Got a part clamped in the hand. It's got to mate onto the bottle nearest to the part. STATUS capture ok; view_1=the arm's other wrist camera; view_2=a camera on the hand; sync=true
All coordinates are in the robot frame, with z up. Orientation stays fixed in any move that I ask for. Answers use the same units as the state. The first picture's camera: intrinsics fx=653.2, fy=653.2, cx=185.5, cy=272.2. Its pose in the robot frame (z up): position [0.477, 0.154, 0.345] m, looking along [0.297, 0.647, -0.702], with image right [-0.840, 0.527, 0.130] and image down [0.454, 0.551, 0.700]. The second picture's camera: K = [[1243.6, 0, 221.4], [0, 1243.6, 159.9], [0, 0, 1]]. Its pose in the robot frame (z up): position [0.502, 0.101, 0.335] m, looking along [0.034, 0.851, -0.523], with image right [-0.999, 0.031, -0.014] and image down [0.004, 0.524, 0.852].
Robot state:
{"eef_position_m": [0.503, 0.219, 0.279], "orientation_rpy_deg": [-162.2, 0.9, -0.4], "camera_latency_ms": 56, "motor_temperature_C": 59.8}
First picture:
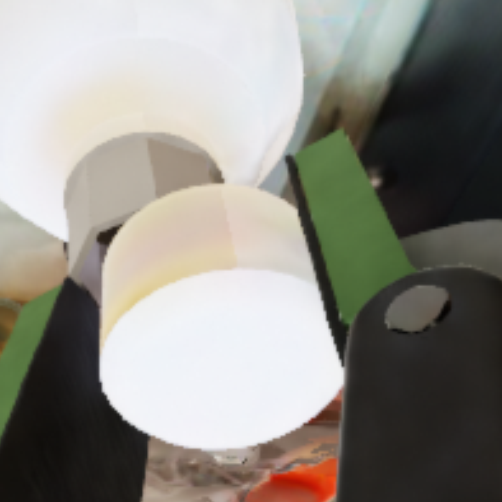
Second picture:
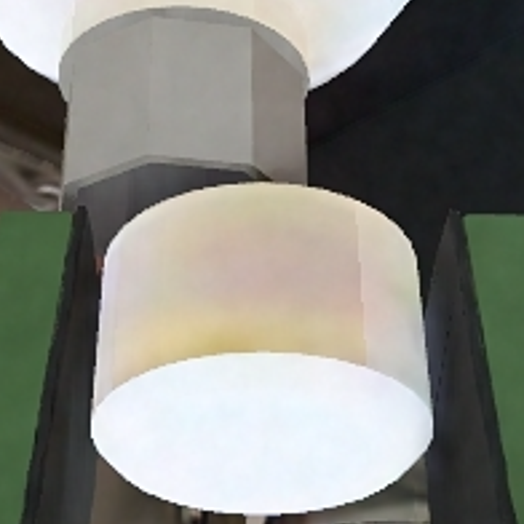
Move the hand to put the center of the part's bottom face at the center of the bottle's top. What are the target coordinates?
[0.512, 0.217, 0.273]
